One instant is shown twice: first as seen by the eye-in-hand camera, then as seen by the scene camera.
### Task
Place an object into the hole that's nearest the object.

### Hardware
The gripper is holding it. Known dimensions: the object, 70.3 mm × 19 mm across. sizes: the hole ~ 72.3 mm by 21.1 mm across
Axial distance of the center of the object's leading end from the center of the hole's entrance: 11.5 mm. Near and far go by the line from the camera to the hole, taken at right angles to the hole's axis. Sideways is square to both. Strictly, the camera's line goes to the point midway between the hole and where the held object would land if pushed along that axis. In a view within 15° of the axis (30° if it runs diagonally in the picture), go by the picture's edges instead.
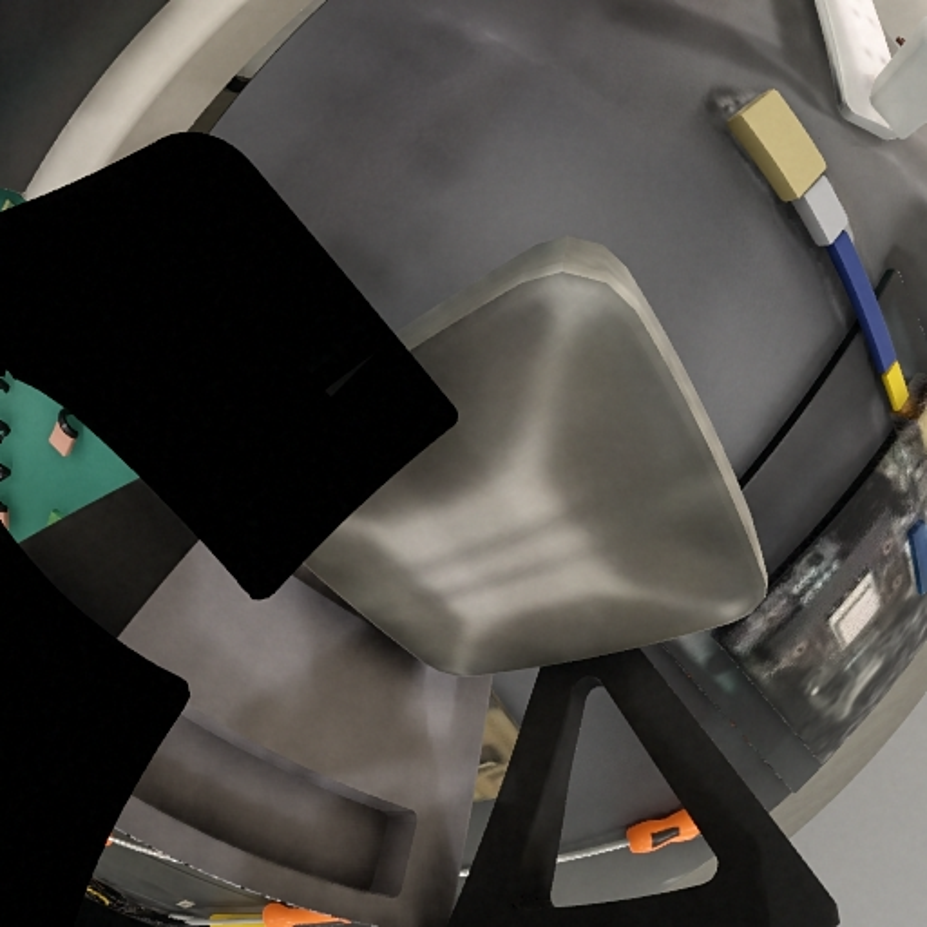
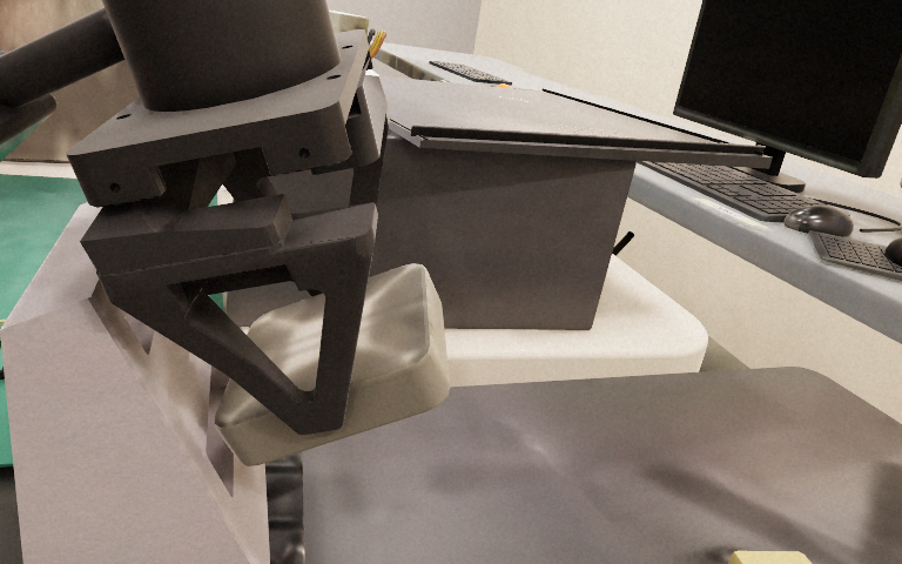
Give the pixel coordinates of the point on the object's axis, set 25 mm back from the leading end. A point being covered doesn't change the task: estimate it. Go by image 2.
[306, 366]
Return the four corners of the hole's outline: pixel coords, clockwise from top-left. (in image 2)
[212, 343], [234, 383], [233, 500], [205, 453]
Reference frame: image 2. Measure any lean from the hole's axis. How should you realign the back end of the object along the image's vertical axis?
Tilt it up
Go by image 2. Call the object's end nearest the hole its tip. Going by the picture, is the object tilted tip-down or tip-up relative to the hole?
tip-up
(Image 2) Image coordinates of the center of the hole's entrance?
[221, 413]
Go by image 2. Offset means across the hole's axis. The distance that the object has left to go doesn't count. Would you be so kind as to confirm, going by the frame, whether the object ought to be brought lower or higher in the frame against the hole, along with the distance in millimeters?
Lower, 6 mm
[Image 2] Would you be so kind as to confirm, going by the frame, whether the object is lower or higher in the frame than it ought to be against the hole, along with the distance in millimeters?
Higher, 6 mm
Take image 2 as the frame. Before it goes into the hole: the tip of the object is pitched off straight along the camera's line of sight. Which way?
Away from the lens
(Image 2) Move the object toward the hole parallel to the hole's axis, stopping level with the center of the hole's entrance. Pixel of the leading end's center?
[213, 399]
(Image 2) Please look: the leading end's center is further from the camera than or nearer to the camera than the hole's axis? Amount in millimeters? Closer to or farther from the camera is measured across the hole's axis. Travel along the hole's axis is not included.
Nearer, 3 mm
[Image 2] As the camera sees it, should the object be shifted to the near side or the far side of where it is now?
the far side
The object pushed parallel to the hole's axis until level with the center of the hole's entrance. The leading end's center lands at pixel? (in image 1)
[334, 588]
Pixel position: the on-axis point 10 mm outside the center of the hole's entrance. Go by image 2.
[248, 403]
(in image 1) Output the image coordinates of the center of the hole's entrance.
[344, 567]
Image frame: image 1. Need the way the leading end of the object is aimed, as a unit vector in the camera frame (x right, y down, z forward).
[-0.78, 0.36, 0.52]
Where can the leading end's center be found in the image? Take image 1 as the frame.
[357, 567]
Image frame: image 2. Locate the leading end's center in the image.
[244, 387]
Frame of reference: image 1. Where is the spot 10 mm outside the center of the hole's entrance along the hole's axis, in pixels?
[364, 549]
